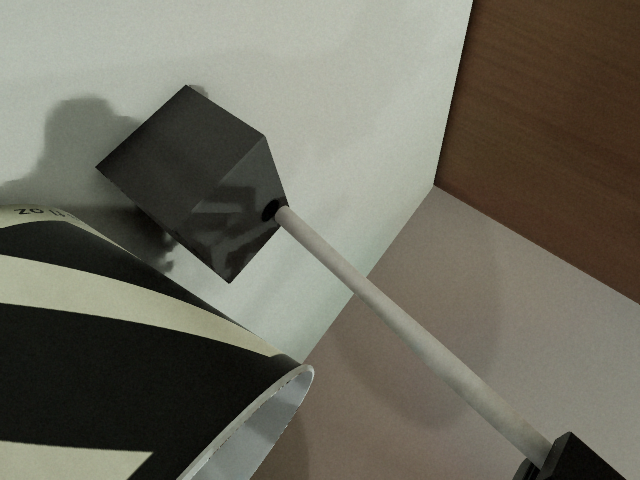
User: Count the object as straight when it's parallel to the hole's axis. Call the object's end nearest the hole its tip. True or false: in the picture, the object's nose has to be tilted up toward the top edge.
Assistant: False

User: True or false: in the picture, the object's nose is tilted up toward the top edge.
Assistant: True

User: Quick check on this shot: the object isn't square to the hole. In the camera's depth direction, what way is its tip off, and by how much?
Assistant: Away from the camera, 7.2°

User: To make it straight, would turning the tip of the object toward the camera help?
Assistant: Yes

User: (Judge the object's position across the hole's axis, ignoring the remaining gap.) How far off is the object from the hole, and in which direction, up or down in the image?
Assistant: 1.8 mm up
